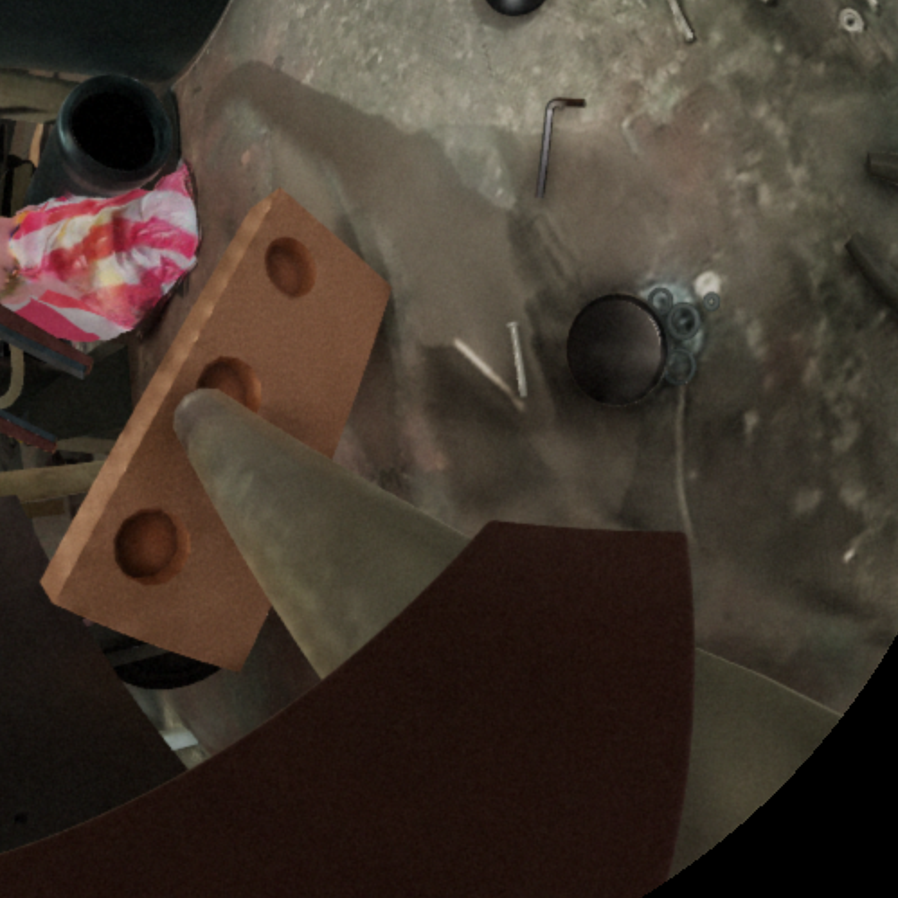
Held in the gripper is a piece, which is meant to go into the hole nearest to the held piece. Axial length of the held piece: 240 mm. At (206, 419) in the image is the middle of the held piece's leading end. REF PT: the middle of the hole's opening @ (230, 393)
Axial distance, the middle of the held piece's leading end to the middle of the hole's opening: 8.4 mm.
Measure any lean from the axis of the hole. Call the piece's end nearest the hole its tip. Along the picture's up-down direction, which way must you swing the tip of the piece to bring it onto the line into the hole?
Downward
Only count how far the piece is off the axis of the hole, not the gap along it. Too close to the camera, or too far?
Too close.
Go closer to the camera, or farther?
Farther.
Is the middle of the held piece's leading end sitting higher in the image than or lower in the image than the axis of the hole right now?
lower
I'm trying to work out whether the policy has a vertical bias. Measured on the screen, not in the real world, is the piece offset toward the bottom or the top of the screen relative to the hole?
Bottom
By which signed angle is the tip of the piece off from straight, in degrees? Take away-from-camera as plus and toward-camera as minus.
+18°
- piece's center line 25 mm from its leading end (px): (218, 434)
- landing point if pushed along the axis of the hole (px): (197, 420)
